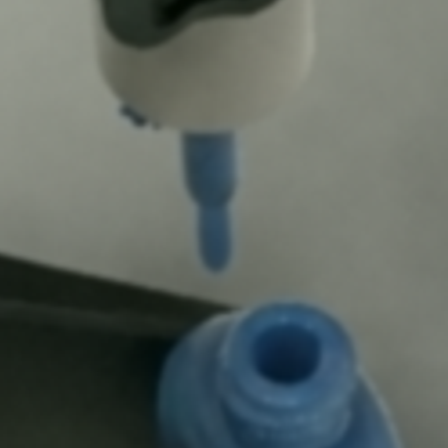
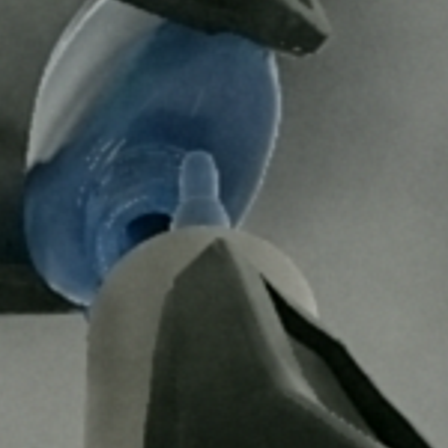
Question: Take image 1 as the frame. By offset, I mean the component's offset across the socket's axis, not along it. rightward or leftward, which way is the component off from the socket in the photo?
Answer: leftward

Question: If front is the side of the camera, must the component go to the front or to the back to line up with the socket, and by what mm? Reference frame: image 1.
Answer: To the front, 8 mm.

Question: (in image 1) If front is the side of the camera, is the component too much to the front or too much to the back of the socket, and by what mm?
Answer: Too much to the back, 8 mm.
